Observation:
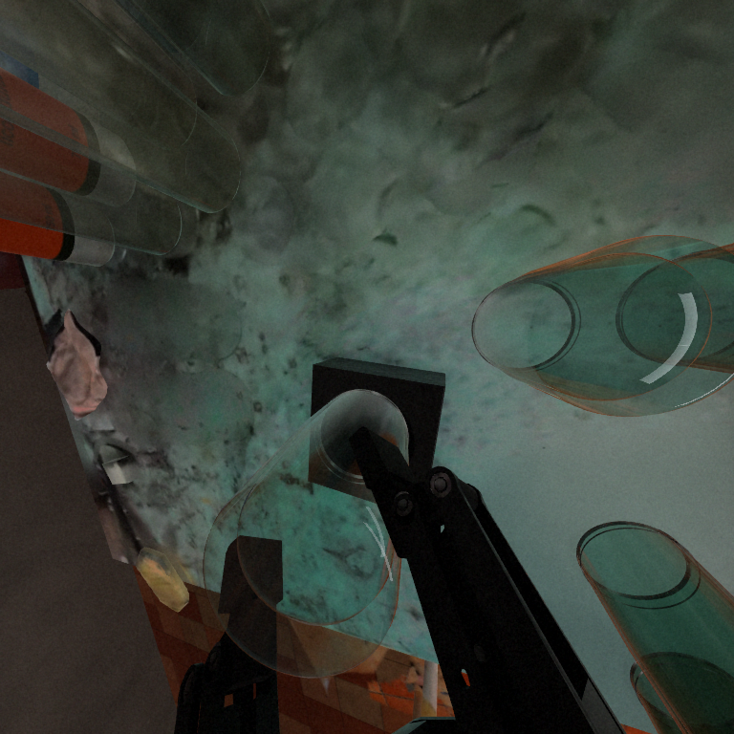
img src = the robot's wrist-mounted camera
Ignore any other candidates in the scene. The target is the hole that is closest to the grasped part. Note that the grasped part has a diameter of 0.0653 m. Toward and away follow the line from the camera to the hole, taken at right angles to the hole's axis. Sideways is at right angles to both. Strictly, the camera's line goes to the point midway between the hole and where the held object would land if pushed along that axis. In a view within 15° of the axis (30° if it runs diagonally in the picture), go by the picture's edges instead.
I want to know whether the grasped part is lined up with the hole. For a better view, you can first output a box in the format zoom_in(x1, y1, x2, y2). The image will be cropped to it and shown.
zoom_in(100, 310, 470, 680)
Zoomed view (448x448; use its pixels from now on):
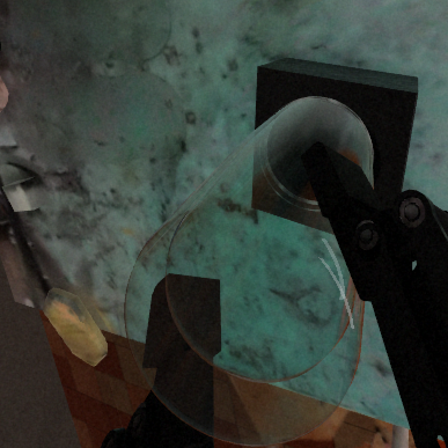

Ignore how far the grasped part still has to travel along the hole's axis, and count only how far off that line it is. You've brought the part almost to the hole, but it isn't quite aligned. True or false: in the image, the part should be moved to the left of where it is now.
False

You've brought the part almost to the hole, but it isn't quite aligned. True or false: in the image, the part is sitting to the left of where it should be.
True

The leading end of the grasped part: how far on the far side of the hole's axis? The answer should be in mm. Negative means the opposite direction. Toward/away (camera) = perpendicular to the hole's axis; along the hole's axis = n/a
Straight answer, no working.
-4

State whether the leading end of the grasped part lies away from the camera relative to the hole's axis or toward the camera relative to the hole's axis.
Toward

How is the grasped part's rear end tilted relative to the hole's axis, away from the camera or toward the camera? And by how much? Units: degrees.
Toward, 12°

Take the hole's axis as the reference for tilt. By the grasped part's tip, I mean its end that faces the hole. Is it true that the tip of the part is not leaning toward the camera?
Yes

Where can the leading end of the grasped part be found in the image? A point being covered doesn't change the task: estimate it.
[316, 150]

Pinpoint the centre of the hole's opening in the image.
[324, 155]

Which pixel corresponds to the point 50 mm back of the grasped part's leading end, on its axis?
[298, 191]

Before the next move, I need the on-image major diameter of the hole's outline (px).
113 px

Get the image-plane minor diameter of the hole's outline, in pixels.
96 px

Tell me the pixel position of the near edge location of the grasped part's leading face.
[347, 105]

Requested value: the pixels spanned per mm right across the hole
1.7

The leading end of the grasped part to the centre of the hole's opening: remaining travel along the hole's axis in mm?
7 mm

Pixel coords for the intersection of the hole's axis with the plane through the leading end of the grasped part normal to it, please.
[320, 161]

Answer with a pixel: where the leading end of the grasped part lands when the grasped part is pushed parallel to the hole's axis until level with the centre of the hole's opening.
[320, 145]
